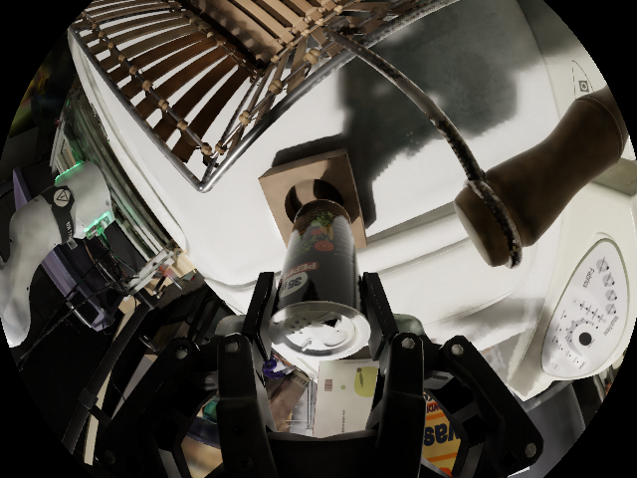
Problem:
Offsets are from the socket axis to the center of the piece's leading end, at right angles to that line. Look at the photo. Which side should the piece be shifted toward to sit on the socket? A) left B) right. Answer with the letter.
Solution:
A
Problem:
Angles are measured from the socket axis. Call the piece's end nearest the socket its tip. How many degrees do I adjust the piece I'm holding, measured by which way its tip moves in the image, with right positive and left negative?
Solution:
4°
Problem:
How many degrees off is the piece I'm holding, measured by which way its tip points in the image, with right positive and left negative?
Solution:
-4°
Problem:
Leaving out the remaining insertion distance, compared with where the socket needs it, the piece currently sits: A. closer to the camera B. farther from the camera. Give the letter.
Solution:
B
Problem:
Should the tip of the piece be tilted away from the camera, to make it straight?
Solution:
No
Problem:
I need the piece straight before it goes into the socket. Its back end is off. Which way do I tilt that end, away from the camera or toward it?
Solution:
Away from the camera.
